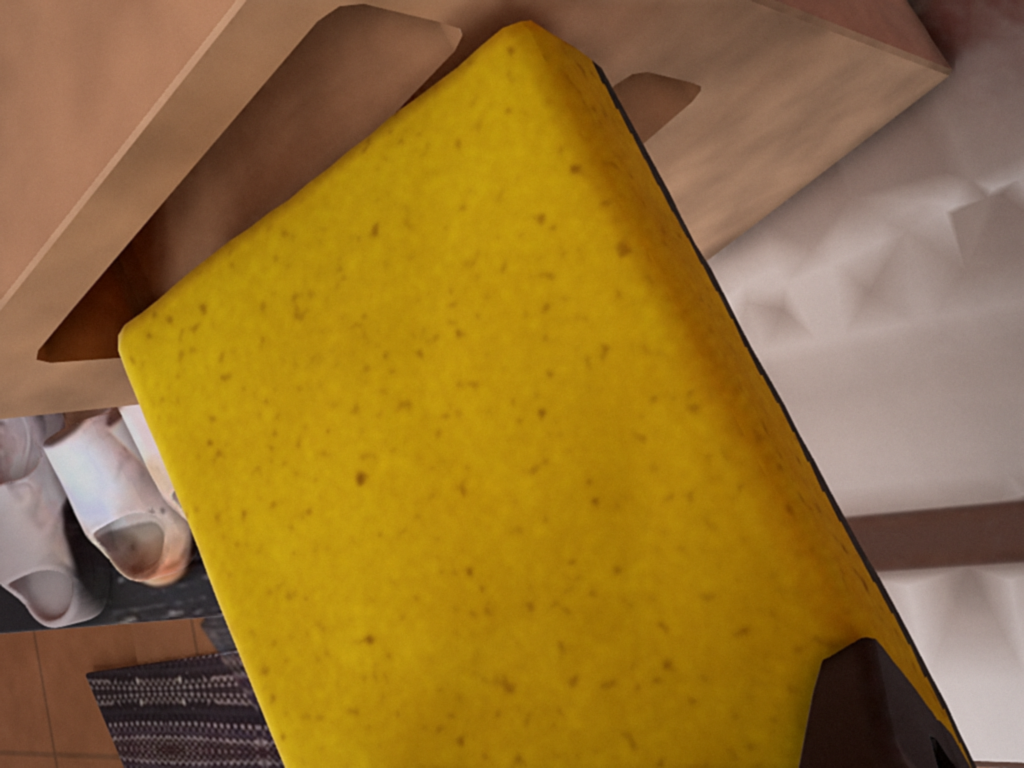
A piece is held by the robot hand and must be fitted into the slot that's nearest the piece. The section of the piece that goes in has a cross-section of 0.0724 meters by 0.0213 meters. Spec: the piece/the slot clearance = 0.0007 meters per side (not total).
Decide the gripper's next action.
Twist the piece 11° anticlockwise, as seen from its back end. Shift the piece 13 mm to the left and 1 mm nearer to the camera. Then slide it straight in.
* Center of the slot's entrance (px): (233, 209)
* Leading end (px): (338, 193)
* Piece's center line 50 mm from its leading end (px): (503, 542)
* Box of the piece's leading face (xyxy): [106, 3, 587, 335]
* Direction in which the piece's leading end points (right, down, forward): [-0.43, -0.87, 0.24]
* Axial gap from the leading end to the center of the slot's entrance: 3 mm
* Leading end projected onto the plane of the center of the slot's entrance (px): (327, 171)
